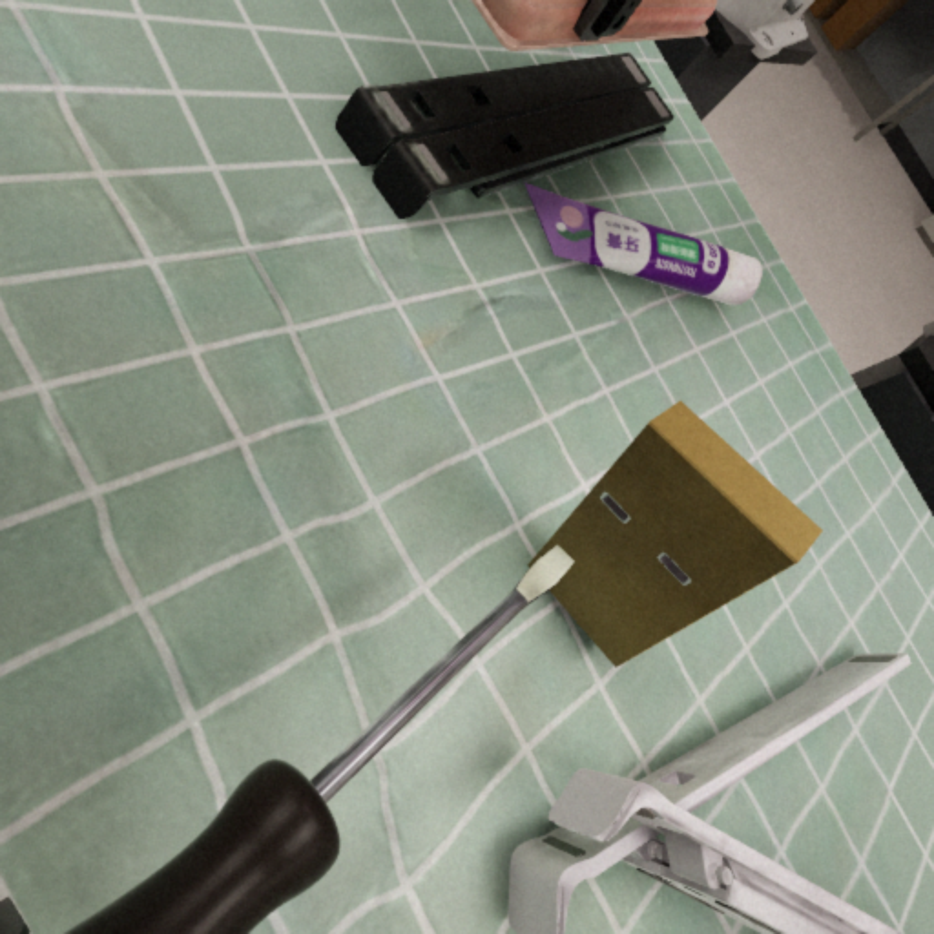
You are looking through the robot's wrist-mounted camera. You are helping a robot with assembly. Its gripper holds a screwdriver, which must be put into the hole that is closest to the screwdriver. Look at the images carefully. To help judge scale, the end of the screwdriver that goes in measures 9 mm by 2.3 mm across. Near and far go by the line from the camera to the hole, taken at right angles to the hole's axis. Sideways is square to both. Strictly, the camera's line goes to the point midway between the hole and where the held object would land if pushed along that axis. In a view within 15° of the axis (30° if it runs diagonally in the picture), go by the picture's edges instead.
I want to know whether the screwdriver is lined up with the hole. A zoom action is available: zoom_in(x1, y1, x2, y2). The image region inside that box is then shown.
zoom_in(480, 460, 690, 670)
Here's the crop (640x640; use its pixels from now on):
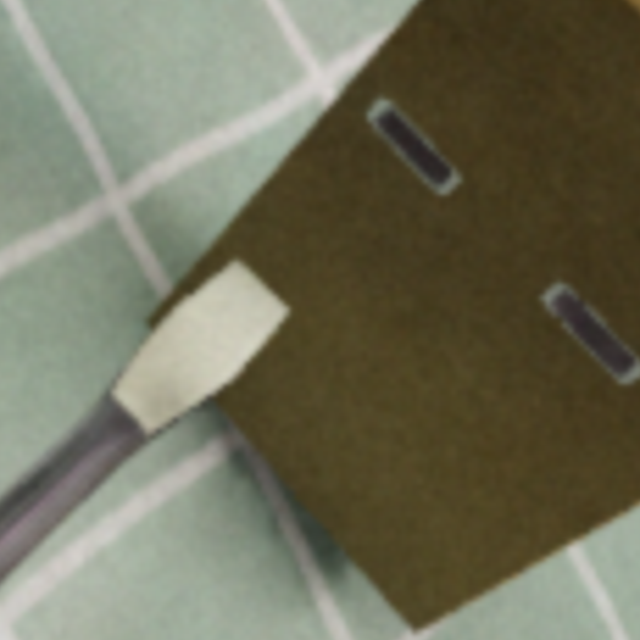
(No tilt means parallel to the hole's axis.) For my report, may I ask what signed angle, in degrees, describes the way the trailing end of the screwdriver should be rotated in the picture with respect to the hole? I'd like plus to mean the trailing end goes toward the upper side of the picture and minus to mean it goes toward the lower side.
+4°
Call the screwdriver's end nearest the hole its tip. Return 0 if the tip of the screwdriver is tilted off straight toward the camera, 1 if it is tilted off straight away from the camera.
1
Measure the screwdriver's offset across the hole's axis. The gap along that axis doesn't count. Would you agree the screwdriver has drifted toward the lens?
No
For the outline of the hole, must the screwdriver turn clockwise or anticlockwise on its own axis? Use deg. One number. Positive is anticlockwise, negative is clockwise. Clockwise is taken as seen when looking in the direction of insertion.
-2
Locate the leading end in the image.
(261, 287)
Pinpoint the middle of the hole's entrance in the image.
(413, 146)
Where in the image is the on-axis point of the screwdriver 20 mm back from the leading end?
(155, 389)
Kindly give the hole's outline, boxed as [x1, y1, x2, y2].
[371, 102, 455, 190]
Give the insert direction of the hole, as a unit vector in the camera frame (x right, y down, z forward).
[0.72, -0.41, 0.56]
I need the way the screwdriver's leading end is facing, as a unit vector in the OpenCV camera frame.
[0.64, -0.40, 0.66]
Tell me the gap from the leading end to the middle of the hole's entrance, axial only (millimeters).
27.3 mm
